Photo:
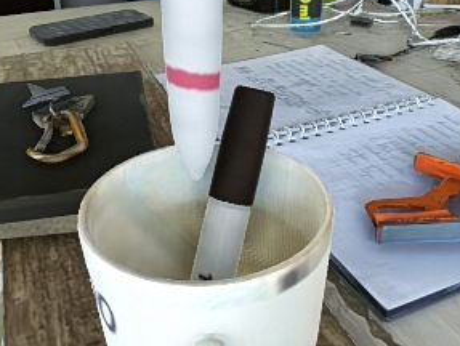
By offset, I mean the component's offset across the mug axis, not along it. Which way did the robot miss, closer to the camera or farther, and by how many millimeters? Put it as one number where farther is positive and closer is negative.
+12.4 mm
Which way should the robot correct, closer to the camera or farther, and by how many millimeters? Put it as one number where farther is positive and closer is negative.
-12.4 mm
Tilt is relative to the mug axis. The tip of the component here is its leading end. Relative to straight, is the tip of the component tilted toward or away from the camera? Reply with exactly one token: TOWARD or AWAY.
AWAY
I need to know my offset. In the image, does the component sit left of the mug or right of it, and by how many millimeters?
Left of it, 2.9 mm
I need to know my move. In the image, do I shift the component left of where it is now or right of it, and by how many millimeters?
Right of it, 2.9 mm
